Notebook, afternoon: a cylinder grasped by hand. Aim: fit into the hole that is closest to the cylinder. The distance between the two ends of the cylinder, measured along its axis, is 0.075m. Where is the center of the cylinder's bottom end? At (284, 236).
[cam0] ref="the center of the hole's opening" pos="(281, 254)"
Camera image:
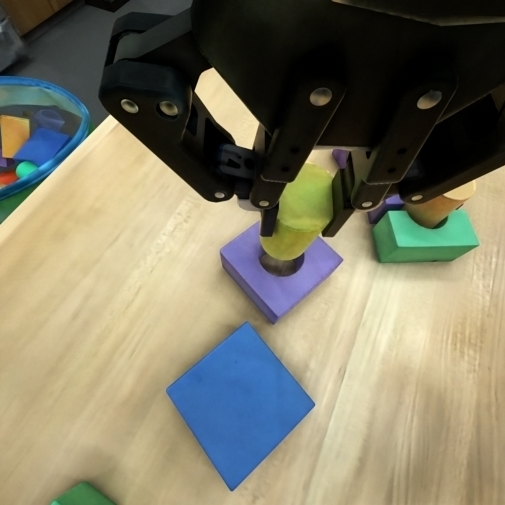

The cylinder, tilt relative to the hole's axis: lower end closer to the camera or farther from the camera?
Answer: farther

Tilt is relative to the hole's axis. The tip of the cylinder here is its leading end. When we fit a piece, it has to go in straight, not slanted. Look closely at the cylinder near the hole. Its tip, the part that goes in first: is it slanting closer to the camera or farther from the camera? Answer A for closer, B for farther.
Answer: B

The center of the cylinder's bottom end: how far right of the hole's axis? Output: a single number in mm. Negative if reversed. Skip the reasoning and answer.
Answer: -2

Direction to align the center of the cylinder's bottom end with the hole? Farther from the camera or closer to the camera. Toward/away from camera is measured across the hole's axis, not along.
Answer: closer

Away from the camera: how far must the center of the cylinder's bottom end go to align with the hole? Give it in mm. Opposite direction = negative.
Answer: -4
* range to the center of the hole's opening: 24.1 cm
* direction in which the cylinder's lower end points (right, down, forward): [-0.02, 0.22, 0.98]
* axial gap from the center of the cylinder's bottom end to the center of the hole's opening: 25 mm
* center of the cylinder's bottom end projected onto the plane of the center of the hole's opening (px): (280, 249)
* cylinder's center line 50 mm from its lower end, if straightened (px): (295, 198)
